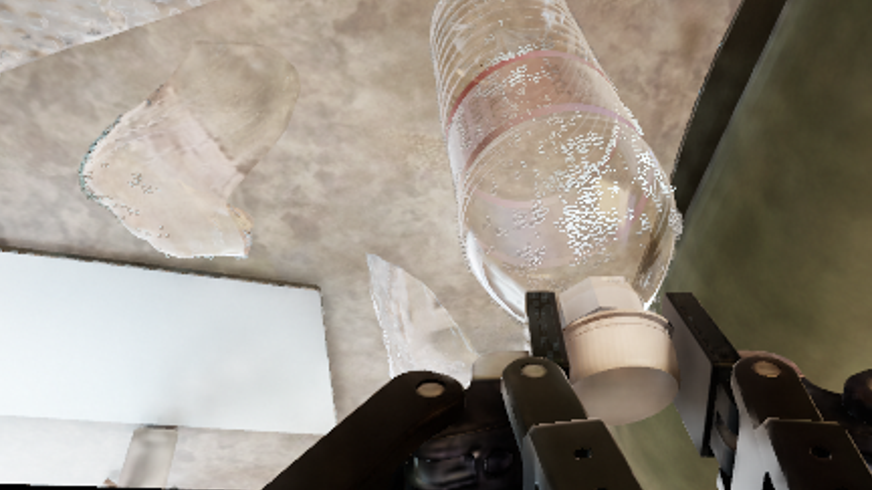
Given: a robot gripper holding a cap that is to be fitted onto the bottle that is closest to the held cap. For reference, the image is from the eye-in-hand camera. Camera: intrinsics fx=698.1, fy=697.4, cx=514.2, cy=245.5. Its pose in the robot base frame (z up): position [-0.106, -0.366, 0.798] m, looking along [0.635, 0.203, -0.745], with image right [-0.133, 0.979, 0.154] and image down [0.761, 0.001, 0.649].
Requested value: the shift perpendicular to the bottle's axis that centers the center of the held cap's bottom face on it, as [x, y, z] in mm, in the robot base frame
[10.2, 3.5, 0.0]

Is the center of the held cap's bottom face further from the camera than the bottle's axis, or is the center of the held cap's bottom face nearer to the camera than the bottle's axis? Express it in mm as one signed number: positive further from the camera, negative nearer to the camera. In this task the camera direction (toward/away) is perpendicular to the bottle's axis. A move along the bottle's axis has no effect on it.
-10.7

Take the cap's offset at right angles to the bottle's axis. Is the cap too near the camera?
Yes

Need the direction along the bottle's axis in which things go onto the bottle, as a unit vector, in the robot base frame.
[0.00, 0.00, -1.00]

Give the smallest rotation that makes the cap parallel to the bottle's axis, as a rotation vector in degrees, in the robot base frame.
[-2, -8, 0]

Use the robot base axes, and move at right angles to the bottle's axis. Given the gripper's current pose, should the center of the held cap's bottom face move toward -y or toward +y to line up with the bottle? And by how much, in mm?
+y, 3.5 mm

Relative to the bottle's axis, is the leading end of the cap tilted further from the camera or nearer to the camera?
nearer

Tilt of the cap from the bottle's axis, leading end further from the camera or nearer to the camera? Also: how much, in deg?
nearer, 6°

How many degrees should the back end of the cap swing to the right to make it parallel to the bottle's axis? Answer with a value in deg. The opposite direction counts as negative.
5

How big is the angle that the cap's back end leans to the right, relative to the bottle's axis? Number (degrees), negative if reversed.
-5

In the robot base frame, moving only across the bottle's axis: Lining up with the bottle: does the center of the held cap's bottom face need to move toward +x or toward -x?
+x

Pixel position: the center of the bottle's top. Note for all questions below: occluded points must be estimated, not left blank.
(603, 339)

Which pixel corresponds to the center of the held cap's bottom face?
(610, 345)

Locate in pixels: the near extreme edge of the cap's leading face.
(598, 310)

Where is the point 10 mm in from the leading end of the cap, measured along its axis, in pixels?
(618, 382)

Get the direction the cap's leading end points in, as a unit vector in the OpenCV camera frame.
[-0.09, -0.74, 0.66]

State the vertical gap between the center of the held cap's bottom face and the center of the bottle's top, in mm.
11.2 mm

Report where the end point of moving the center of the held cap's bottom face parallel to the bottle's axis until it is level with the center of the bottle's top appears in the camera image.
(599, 311)
